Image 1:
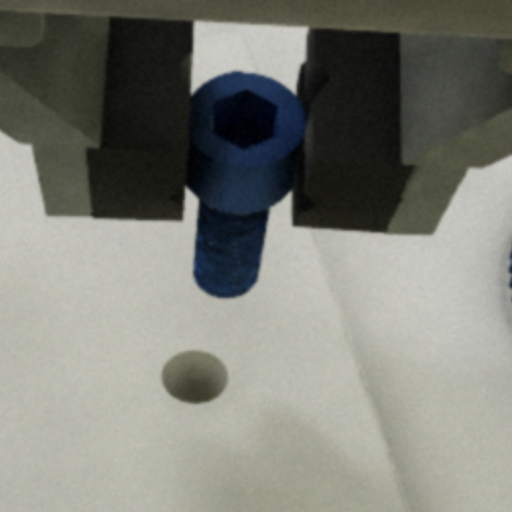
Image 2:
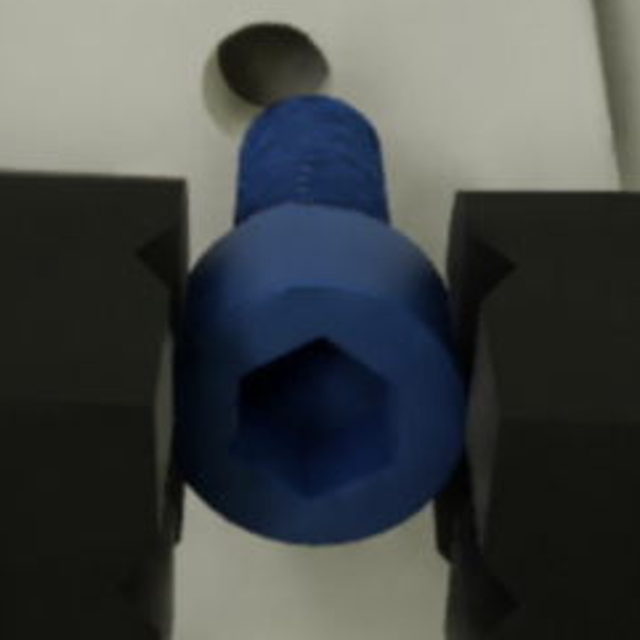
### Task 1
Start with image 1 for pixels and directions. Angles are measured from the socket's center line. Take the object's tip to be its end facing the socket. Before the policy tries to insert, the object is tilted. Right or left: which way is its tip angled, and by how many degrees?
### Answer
Left, 2 degrees
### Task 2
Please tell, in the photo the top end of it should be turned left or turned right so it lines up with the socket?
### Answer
left
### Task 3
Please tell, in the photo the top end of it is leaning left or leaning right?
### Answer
right
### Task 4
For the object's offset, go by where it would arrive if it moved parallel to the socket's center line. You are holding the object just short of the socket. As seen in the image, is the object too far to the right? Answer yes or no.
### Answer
Yes
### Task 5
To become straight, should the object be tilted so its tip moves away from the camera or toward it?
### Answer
It should be tilted so its tip moves toward the camera.
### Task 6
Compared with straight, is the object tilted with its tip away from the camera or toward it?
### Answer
It's tilted with its tip away from the camera.
